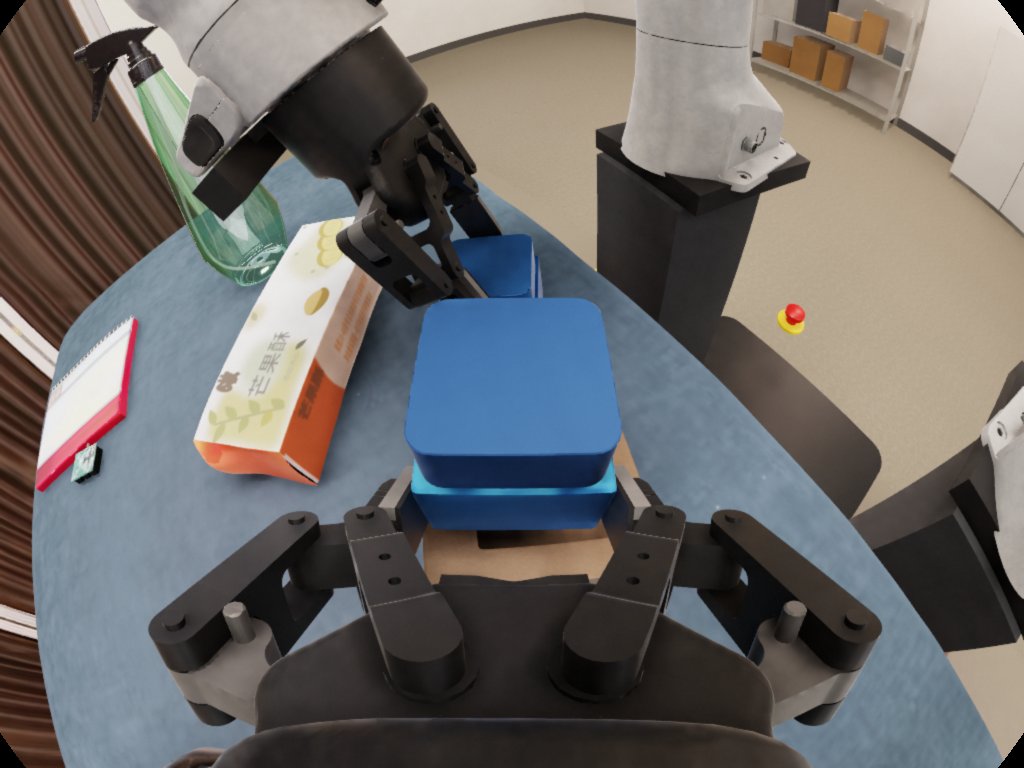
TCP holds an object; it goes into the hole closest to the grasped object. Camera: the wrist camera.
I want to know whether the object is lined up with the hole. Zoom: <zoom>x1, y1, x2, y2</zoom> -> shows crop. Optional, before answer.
<zoom>320, 220, 750, 650</zoom>
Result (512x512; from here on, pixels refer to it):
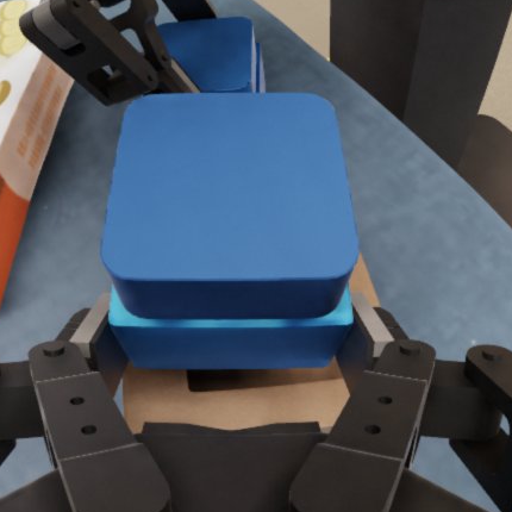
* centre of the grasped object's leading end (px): (231, 281)
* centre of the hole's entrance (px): (269, 303)
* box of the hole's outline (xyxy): [172, 233, 375, 392]
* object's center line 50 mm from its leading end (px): (229, 194)
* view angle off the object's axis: 27 degrees
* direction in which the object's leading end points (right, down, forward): [0.01, 0.59, 0.81]
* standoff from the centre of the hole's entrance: 12 mm
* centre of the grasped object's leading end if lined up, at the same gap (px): (276, 284)
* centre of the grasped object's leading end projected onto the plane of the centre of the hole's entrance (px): (226, 300)

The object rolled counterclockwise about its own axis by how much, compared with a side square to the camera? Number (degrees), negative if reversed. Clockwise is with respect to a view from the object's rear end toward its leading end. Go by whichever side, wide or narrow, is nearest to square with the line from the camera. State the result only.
-1

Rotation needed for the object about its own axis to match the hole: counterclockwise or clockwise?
counterclockwise

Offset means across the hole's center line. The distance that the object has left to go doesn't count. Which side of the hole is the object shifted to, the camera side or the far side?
The camera side, 4 mm.

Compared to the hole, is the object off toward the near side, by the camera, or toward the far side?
Toward the near side, 4 mm.

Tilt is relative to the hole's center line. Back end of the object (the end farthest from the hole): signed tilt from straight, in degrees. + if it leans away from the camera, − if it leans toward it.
-11°

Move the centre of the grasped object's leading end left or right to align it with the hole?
right

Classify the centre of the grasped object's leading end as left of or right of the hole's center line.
left

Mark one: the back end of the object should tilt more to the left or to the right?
right

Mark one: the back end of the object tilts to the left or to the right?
left
